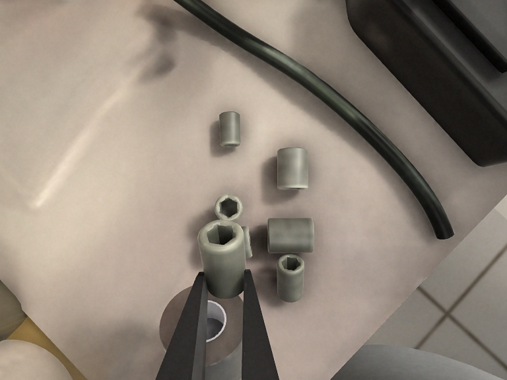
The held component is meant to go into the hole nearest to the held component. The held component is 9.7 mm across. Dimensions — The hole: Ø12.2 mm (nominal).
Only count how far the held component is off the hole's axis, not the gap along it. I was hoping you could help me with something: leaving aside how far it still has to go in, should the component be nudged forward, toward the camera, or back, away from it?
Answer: back
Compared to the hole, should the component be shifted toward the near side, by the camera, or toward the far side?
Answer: Toward the far side, 7 mm.
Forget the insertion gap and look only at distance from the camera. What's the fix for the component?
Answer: Move it away from the camera.
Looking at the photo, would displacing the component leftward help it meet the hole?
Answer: Yes
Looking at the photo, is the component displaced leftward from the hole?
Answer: No
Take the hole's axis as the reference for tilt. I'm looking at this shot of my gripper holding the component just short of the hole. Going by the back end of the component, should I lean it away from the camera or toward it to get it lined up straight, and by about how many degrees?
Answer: Toward the camera, 5°
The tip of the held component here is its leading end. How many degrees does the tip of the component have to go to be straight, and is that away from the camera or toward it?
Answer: 5°, away from the camera
